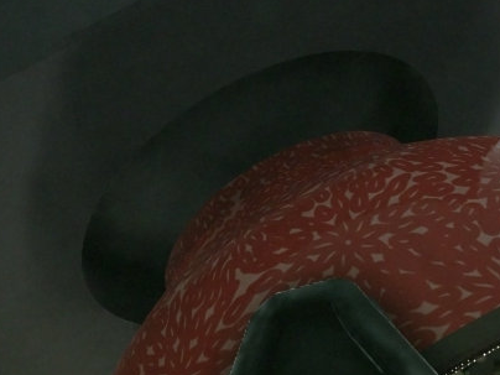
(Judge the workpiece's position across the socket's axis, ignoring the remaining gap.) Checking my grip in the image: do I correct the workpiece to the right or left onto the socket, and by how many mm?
Left, 0.6 mm
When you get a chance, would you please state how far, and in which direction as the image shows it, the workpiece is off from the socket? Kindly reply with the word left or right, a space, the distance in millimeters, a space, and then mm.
right 0.6 mm
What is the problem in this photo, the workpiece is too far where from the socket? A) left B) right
B
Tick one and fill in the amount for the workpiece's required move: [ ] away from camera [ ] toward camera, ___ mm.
Toward camera, 4.3 mm
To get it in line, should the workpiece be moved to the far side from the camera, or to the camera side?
To the camera side, 4.3 mm.
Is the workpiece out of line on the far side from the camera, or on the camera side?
On the far side from the camera, 4.3 mm.
